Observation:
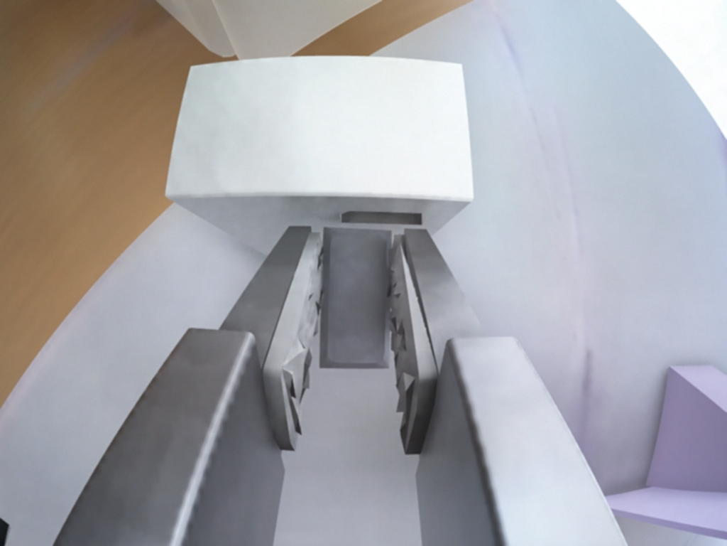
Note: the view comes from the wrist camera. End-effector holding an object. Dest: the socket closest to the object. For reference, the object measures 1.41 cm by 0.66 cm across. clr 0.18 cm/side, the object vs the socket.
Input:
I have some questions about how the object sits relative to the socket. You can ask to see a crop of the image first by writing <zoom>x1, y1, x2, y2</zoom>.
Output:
<zoom>250, 190, 490, 430</zoom>
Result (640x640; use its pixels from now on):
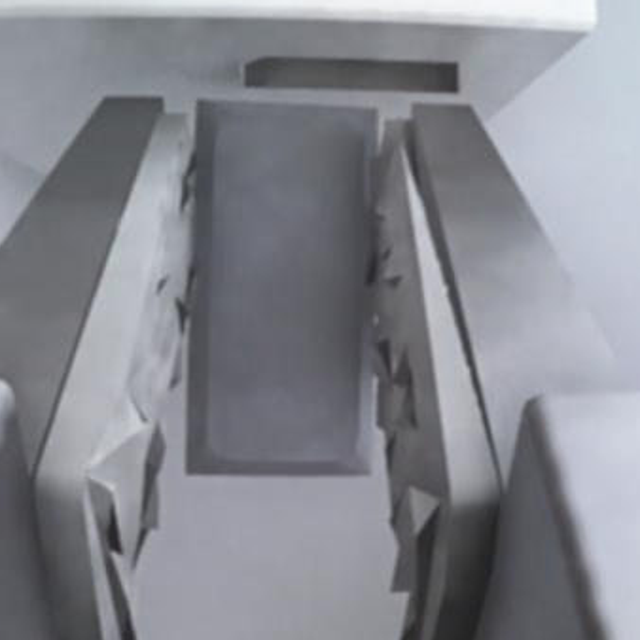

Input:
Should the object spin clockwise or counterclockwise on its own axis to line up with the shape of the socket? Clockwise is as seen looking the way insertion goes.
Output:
counterclockwise

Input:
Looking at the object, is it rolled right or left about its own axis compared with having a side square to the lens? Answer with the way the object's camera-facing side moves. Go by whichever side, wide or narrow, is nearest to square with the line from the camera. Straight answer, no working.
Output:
right

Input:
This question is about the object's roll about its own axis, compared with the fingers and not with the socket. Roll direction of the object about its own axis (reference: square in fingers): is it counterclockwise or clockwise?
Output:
clockwise

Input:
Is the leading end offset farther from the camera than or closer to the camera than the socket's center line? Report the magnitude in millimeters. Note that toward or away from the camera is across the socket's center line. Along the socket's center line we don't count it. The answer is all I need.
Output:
2.2 mm farther

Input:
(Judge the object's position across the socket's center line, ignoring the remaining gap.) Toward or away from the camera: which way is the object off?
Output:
Away from the camera

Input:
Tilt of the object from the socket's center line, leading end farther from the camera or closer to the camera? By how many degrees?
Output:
1° farther
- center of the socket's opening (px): (357, 75)
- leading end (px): (286, 107)
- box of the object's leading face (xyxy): [195, 95, 376, 119]
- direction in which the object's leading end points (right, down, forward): [0.02, -0.99, 0.10]
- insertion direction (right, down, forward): [0.02, -1.00, 0.09]
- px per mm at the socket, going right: 13.1
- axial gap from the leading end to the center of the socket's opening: 2.1 mm
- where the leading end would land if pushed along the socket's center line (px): (287, 81)
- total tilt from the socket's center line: 1°
